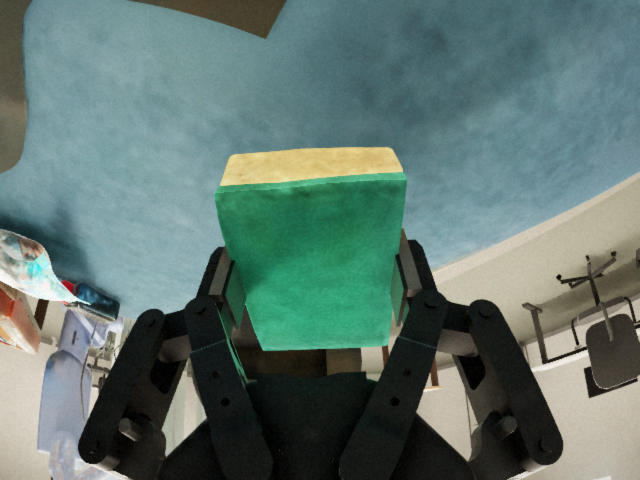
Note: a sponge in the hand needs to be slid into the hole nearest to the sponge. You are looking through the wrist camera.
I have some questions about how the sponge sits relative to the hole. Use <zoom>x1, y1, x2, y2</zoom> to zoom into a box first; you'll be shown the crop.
<zoom>90, 40, 470, 420</zoom>
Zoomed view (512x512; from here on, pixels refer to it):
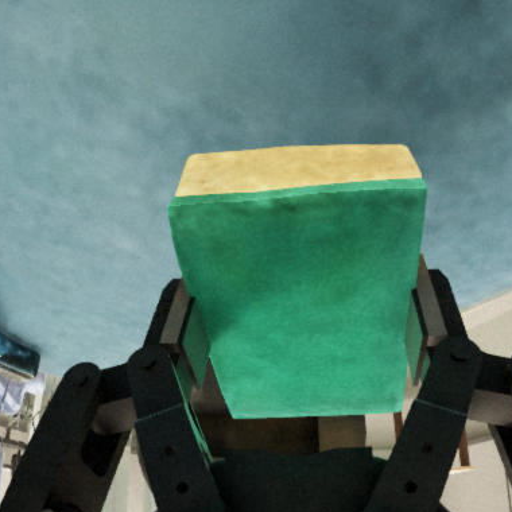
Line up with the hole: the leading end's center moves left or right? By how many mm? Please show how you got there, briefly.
Leading end at (315, 392), hole at (246, 429)
Gap along the axis ≈ 32.3 mm
Pushed straight in, it lands at (317, 409)
Its miss has a component of 70.8 px right
Scale that way ≈ 2.09 px/mm
Offset = 70.8 / 2.09 = 33.9 mm
Final answer: Left, 33.9 mm
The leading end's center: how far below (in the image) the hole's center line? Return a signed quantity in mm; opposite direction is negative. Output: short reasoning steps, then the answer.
Leading end at (315, 392), hole at (246, 429)
Gap along the axis ≈ 32.3 mm
Pushed straight in, it lands at (317, 409)
Its miss has a component of 19.9 px up in the image
Scale that way ≈ 2.02 px/mm
Offset = 19.9 / 2.02 = 9.9 mm
Final answer: -9.9
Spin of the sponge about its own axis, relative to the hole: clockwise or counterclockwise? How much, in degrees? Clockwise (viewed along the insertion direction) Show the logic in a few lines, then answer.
Across its leading end, its midline runs from (234, 394) to (396, 387)
Matched to the hole, that would run from (234, 395) to (396, 386)
So it's rolled about 1° clockwise
Final answer: Clockwise, 1°
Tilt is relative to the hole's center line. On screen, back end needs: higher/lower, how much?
Lower, 19°
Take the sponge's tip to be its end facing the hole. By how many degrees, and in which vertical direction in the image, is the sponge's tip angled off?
19° down
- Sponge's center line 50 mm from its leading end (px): (306, 306)
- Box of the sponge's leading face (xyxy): [231, 362, 401, 420]
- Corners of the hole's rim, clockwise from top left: (178, 401), (317, 398), (319, 456), (175, 456)
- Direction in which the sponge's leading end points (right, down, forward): [0.07, 0.76, 0.64]
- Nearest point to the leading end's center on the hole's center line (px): (232, 414)
